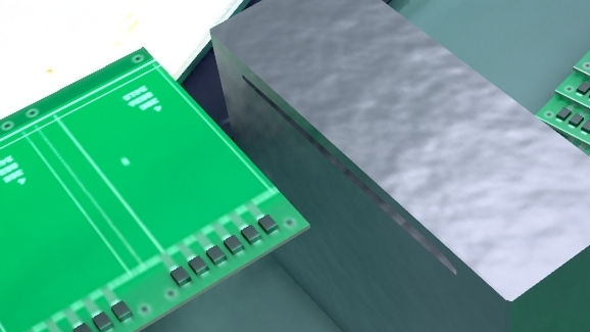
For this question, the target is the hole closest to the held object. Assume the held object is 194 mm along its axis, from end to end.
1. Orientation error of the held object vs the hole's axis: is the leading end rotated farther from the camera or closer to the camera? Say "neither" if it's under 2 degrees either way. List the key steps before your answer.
Leading end at [220, 129]
50 mm back along its center line: [42, 227]
If it were straight, that would be at [45, 232]
The difference has a component of 0.5 px farther from the camera
At about 0.54 px/mm, that's 0.5 / 0.54 = 0.9 mm
Its tail end leans asin(0.9 / 50) = 1° that way, so its leading end points closer to the camera
=> neither
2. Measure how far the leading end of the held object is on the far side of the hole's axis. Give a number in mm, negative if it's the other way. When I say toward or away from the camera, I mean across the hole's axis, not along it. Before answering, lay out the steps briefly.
Leading end at [220, 129], hole at [340, 166]
Gap along the axis ≈ 11.0 mm
Pushed straight in, it lands at [255, 108]
Its miss has a component of 42.0 px farther from the camera
Scale that way ≈ 1.4 px/mm
Offset = 42.0 / 1.4 = 30.0 mm
=> 30.0
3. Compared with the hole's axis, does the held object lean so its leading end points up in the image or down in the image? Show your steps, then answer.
Leading end at [220, 129]
50 mm back along its center line: [42, 227]
If it were straight, that would be at [45, 232]
The difference has a component of 5.7 px up in the image
At about 4.24 px/mm, that's 5.7 / 4.24 = 1.3 mm
Its tail end leans asin(1.3 / 50) = 1° that way, so its leading end points down in the image
=> Down
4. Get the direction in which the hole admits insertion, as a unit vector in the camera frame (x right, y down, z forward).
[0.80, -0.50, 0.34]
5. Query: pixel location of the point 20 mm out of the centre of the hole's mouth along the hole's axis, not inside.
[269, 210]
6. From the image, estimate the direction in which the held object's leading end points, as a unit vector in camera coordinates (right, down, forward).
[0.81, -0.48, 0.32]
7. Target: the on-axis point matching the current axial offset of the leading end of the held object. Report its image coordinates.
[302, 190]
